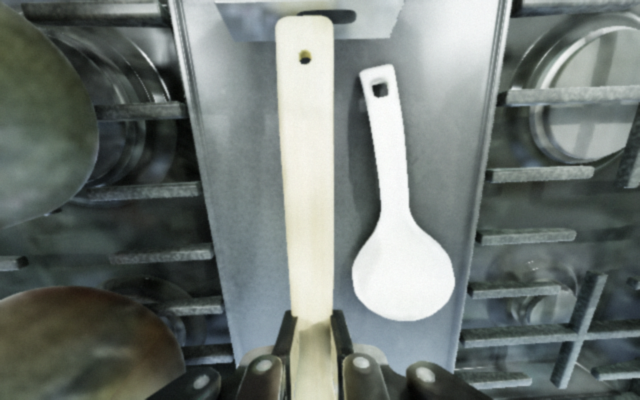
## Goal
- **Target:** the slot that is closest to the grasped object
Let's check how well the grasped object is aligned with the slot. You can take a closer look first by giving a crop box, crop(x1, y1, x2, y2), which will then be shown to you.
crop(180, 0, 430, 250)
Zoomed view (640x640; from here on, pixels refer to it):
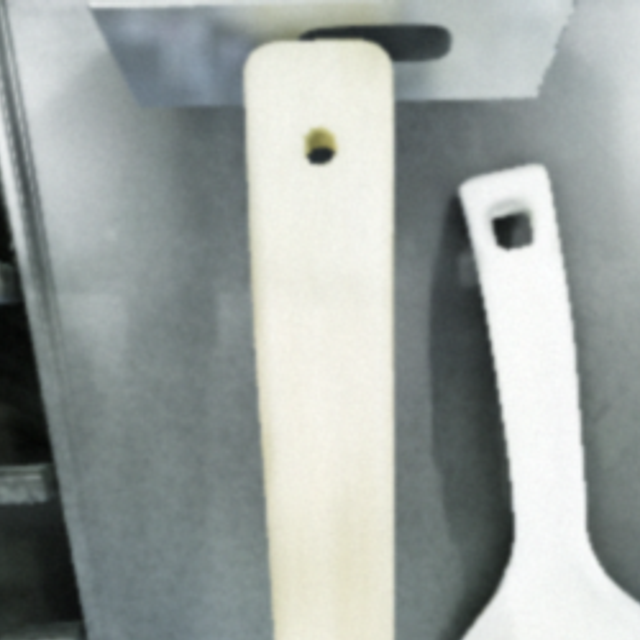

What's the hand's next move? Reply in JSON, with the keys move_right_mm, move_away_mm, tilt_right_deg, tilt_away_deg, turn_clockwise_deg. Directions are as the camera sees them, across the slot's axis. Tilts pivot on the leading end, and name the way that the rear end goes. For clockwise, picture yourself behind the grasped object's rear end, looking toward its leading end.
{"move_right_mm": 10.2, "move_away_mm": 1.2, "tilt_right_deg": 0, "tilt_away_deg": -6, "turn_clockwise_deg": 0}
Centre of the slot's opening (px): (374, 44)
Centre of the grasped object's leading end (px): (317, 52)
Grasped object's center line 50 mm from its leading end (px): (328, 338)
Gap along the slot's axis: 2.0 mm
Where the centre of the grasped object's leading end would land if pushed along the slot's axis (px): (317, 41)
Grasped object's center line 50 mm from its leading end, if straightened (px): (327, 329)
